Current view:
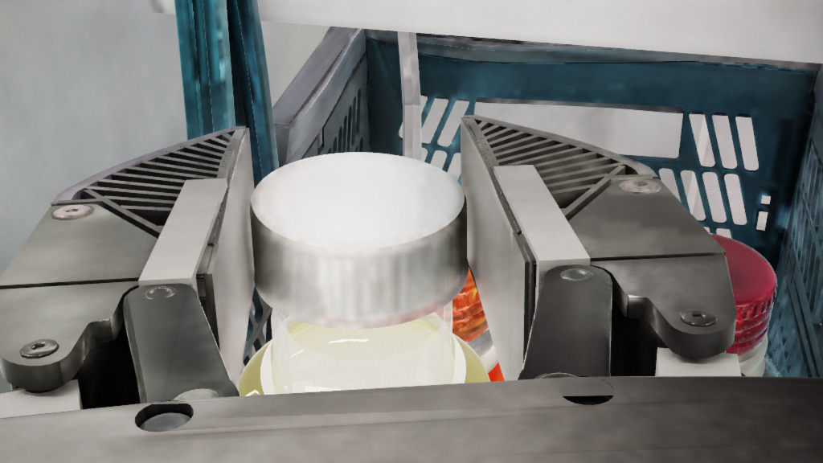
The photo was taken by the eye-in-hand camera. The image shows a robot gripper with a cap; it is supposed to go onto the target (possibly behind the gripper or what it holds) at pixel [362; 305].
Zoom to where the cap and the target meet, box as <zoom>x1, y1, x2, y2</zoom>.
<zoom>260, 120, 570, 430</zoom>
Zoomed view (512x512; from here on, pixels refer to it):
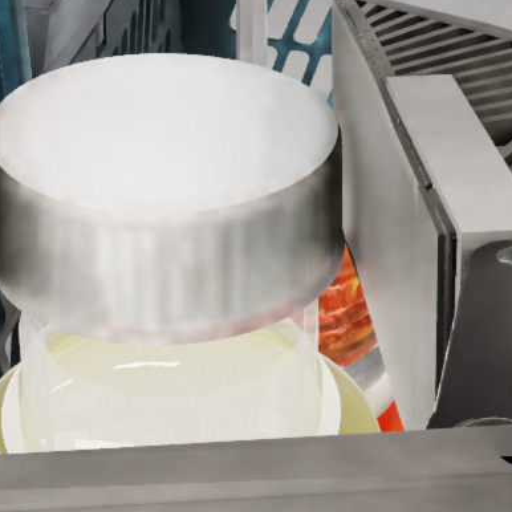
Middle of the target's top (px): [169, 305]
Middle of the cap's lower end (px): [167, 249]
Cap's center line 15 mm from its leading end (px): [164, 128]
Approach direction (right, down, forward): [-0.01, 0.83, 0.55]
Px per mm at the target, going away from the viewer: 5.5
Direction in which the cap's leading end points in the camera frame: [0.00, 0.89, 0.46]
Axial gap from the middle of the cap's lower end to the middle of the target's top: 5.2 mm
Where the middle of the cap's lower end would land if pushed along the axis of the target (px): [168, 285]
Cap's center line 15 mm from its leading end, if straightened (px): [165, 135]
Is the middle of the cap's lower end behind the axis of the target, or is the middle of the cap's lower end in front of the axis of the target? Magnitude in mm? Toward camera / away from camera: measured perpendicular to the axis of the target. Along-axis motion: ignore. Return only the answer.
Behind, 3.8 mm
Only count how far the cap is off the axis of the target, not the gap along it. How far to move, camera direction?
3.8 mm toward the camera.
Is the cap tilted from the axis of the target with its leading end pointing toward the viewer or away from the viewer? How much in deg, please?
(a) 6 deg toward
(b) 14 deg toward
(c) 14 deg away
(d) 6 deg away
a
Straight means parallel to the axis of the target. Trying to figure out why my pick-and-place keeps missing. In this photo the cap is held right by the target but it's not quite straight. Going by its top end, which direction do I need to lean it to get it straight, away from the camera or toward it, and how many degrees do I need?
Toward the camera, 6°
